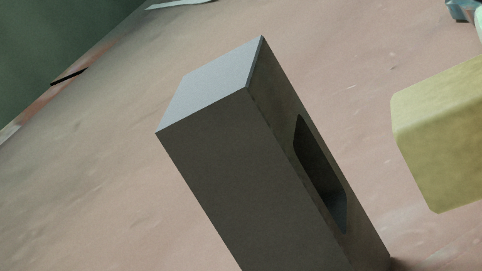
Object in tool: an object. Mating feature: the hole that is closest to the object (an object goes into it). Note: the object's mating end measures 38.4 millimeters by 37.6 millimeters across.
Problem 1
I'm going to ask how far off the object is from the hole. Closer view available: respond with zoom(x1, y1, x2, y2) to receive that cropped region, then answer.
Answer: zoom(212, 1, 482, 271)
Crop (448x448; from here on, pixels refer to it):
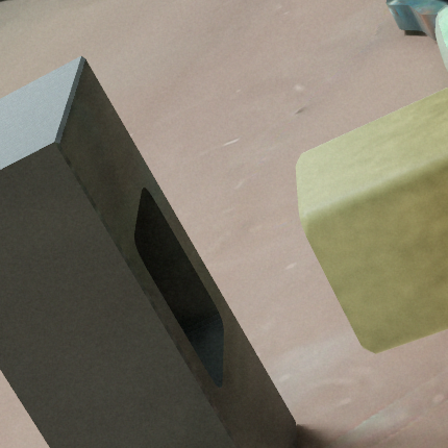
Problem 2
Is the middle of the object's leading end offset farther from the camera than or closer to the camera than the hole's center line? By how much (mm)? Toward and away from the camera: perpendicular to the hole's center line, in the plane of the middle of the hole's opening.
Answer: 12 mm farther
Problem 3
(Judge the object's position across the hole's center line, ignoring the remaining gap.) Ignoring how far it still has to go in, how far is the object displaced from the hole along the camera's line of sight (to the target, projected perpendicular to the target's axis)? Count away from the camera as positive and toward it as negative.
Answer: +12 mm
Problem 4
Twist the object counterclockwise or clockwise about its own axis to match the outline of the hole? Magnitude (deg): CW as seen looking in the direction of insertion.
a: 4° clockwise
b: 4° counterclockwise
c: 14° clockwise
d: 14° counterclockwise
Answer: a
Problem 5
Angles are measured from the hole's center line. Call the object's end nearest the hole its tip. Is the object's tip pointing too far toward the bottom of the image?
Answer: No
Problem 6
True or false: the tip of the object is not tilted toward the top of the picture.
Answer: False
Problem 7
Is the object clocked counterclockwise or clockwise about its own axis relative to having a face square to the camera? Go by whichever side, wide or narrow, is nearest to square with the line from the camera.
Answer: counterclockwise
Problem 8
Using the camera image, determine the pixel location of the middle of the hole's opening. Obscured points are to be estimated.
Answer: (181, 284)
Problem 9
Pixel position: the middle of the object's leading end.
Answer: (327, 255)
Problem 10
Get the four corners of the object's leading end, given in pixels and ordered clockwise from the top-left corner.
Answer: (291, 154), (355, 283), (366, 362), (296, 224)
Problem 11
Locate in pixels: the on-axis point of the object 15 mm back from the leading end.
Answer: (391, 230)
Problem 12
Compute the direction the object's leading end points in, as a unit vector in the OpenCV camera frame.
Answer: [-0.88, 0.38, 0.29]
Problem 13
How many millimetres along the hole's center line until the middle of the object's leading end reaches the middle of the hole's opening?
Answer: 30 mm
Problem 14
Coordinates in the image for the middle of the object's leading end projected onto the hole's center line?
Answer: (304, 226)
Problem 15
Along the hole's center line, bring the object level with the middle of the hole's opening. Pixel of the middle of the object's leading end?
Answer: (207, 312)
